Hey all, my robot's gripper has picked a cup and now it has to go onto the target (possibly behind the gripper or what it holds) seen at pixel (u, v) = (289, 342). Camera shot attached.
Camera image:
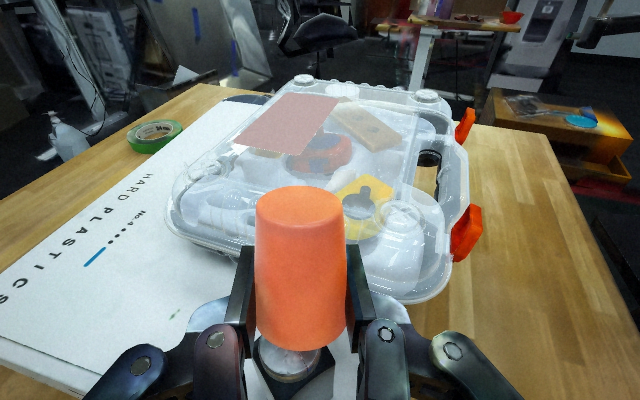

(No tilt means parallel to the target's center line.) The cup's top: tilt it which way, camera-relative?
Toward the camera.
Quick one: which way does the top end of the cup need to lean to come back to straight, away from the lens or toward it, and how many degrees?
Toward the lens, 14°
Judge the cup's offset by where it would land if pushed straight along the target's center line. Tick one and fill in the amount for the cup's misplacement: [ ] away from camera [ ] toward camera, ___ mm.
Away from camera, 1.0 mm
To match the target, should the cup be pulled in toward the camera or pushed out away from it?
Pulled in
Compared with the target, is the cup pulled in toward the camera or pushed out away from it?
Pushed out
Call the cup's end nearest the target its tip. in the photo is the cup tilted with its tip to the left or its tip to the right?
left
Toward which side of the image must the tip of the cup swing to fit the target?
Right
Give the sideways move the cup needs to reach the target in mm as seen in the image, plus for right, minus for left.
-7.2 mm
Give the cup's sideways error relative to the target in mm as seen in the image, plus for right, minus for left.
+7.2 mm
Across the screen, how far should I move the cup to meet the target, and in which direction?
7.2 mm to the left
